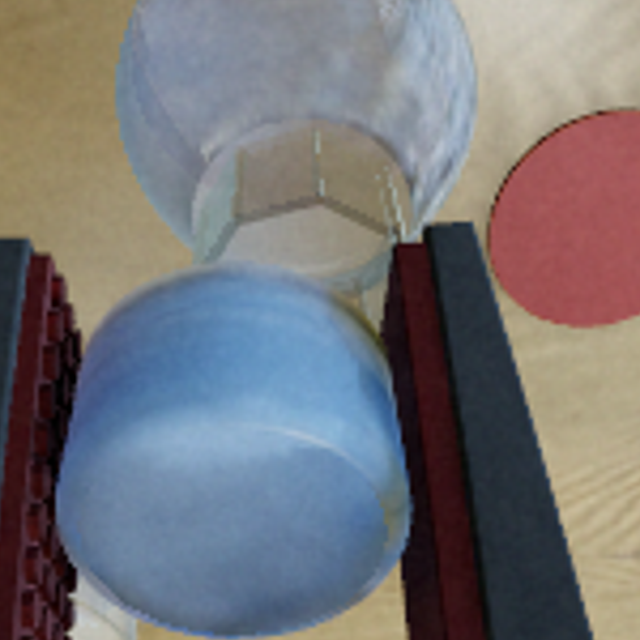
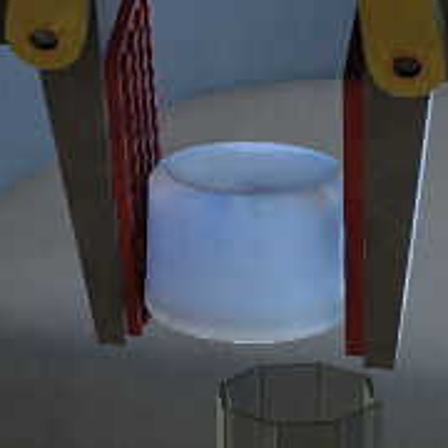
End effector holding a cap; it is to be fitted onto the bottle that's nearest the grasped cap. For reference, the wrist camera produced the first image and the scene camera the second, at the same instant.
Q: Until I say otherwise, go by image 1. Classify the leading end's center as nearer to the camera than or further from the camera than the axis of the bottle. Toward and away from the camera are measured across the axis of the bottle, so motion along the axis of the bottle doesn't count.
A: Further
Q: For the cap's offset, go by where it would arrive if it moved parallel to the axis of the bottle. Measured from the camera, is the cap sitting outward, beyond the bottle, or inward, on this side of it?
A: Outward
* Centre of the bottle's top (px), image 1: (305,296)
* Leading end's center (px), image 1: (235,386)
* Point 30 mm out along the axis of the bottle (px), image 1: (316,474)
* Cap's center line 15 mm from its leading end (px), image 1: (233,484)
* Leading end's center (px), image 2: (248,307)
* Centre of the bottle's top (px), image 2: (298,393)
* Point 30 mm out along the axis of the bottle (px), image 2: (300,210)
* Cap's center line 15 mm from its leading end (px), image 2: (250,215)
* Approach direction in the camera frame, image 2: [-0.01, 0.95, 0.30]
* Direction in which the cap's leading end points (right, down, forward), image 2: [-0.02, 0.95, 0.30]
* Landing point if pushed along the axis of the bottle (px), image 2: (248,394)
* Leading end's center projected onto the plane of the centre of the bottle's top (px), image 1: (238,310)
